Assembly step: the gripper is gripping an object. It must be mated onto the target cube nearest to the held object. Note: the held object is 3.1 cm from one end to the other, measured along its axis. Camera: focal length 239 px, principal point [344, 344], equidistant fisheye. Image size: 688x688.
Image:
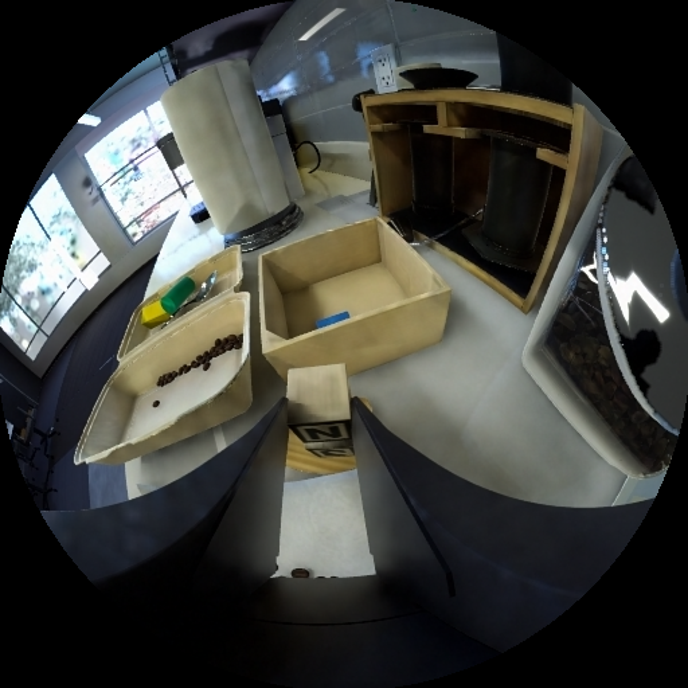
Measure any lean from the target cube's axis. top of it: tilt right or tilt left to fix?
left

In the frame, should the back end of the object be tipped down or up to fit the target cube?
down

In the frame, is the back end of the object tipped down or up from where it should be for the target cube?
up

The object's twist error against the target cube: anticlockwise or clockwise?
The twist error is anticlockwise.

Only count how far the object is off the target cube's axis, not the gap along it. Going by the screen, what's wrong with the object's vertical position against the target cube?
It's high

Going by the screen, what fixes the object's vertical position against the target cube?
Bring it lower
